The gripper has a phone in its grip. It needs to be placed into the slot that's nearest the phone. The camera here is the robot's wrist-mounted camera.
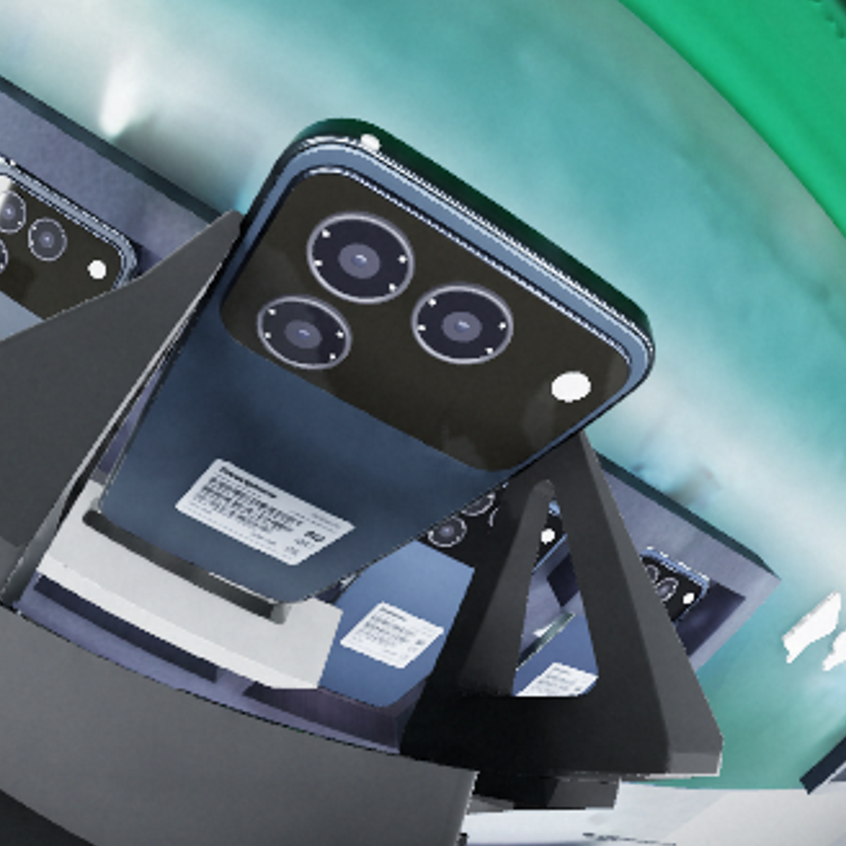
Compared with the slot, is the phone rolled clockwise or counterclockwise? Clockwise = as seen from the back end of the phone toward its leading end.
counterclockwise

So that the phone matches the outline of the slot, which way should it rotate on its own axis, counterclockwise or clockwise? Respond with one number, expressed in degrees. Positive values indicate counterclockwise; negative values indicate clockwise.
-2

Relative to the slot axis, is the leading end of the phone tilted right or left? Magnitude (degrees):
left, 1 degree

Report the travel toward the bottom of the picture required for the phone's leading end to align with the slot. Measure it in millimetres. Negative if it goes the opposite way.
2.8

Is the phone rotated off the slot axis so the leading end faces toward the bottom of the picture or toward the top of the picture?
down

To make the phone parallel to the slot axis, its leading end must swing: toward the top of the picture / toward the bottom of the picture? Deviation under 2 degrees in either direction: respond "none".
up

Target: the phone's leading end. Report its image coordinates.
[198, 556]

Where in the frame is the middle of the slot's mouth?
[189, 565]

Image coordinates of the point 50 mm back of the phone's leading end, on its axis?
[251, 507]

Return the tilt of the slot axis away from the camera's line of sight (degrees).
18 degrees

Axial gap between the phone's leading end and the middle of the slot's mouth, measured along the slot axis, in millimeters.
Hard to tell at this size: probably 0 to 13 mm. A closer look would settle it.

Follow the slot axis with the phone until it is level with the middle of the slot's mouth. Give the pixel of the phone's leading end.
[196, 558]
